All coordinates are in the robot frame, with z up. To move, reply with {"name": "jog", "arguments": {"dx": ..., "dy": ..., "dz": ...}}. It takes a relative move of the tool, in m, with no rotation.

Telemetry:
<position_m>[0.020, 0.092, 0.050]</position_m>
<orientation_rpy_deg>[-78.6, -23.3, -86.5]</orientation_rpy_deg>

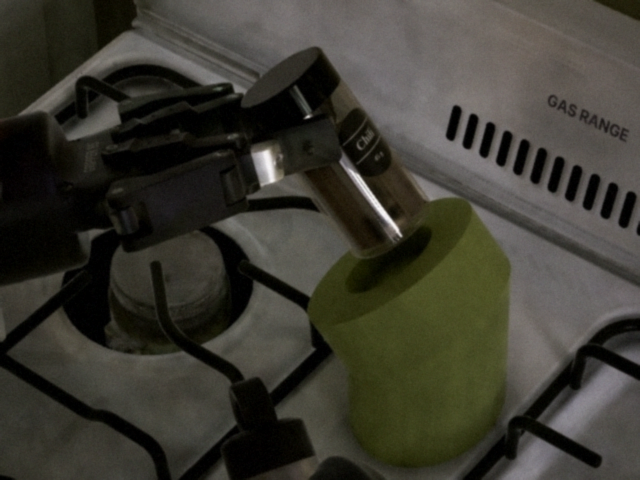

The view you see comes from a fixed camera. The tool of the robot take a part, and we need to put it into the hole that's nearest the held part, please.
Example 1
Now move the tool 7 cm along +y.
{"name": "jog", "arguments": {"dx": 0.000, "dy": 0.070, "dz": 0.000}}
